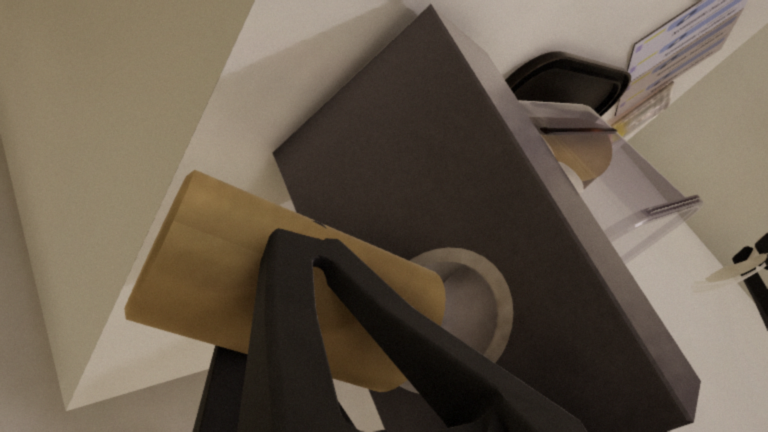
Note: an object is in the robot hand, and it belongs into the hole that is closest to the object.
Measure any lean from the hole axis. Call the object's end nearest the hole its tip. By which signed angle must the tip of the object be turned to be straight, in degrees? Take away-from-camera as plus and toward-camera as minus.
+24°
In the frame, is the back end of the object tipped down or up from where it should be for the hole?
up
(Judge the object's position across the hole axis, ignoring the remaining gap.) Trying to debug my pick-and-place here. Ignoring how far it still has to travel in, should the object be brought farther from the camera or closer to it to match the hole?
Closer
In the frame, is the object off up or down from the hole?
down
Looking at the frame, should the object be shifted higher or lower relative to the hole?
Higher
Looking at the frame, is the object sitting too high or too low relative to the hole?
Too low
